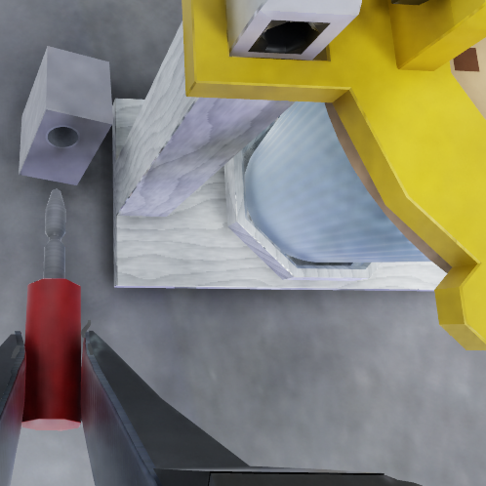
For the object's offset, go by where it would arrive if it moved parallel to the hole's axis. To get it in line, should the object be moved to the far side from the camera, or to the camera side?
To the far side from the camera, 2.9 mm.
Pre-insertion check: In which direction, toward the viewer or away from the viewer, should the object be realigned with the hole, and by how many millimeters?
Away from the viewer, 2.9 mm
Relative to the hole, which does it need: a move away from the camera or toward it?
away
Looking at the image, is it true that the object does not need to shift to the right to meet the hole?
No
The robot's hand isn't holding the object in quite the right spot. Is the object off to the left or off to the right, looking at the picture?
It's off to the left.
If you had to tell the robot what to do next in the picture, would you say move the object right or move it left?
I'd say move it right.
